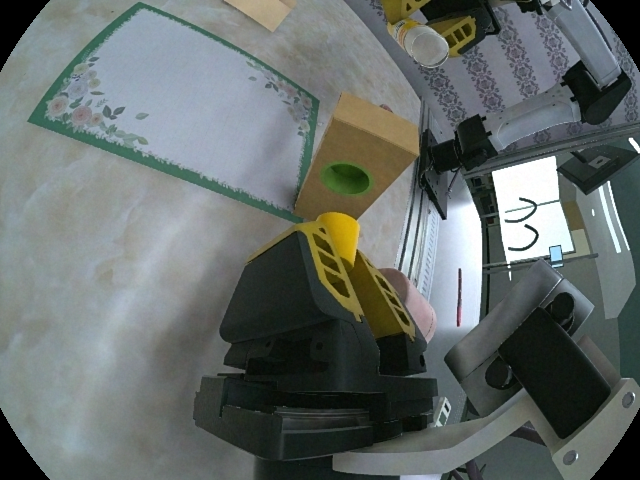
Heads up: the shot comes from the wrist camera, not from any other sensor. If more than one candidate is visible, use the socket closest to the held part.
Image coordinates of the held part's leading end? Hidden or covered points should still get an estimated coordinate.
(337, 225)
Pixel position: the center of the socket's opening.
(346, 180)
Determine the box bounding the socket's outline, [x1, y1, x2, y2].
[323, 163, 369, 194]
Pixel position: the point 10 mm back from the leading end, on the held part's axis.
(334, 240)
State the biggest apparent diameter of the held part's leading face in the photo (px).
44 px
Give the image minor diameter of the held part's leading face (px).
23 px
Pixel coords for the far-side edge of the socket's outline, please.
(343, 193)
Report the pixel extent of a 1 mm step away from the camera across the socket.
1.0
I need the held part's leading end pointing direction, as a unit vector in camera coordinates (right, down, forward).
[0.21, -0.86, 0.47]
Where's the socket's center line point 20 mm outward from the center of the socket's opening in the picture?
(340, 204)
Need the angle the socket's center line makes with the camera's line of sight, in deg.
51°
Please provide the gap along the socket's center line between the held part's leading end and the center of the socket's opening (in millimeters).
35.7 mm
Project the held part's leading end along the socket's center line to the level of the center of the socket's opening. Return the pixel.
(348, 177)
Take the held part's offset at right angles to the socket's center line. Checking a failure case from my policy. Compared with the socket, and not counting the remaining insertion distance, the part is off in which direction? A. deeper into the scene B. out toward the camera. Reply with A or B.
B
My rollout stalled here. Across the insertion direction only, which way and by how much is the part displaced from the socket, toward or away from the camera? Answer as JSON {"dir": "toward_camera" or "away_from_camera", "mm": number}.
{"dir": "toward_camera", "mm": 2.7}
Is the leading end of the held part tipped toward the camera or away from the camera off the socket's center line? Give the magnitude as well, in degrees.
Away, 4°
